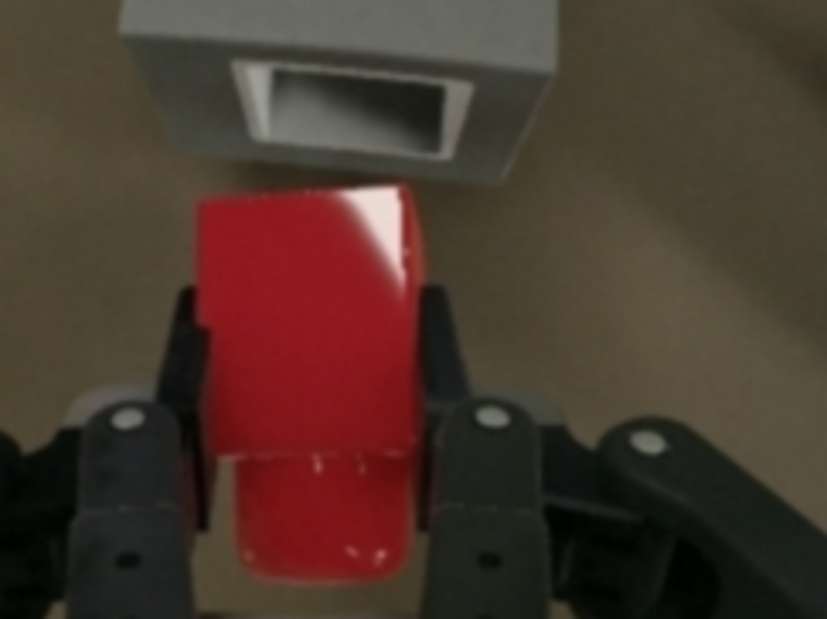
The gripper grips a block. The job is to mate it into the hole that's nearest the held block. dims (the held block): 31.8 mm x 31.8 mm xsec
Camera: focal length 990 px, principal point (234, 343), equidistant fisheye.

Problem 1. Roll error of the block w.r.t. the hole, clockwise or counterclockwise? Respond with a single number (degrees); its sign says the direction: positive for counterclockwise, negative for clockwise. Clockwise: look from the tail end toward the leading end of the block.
8

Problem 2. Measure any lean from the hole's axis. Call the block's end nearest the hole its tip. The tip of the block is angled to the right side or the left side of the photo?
It is angled to the left side.

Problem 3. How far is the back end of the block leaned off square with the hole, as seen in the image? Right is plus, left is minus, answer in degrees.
8°

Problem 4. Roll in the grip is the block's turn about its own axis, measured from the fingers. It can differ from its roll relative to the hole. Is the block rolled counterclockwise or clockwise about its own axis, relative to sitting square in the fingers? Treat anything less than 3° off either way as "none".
counterclockwise

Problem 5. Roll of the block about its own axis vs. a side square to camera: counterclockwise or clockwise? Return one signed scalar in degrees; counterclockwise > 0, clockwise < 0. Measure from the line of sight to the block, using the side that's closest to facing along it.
9

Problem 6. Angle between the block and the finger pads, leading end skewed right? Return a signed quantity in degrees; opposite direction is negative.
-1

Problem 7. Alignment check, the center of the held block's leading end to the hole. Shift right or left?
right

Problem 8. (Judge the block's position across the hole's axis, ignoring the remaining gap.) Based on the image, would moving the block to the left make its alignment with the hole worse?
Yes
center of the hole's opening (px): (351, 113)
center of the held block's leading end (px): (317, 220)
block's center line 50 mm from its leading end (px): (323, 535)
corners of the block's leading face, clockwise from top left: (194, 198), (408, 183), (422, 239), (245, 250)
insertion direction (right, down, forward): [0.13, -0.98, 0.12]
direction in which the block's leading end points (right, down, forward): [0.00, -0.99, 0.16]
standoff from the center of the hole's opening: 19.7 mm
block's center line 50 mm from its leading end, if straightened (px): (279, 532)
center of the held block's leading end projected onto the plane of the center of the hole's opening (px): (330, 107)
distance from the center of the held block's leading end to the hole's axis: 4.1 mm
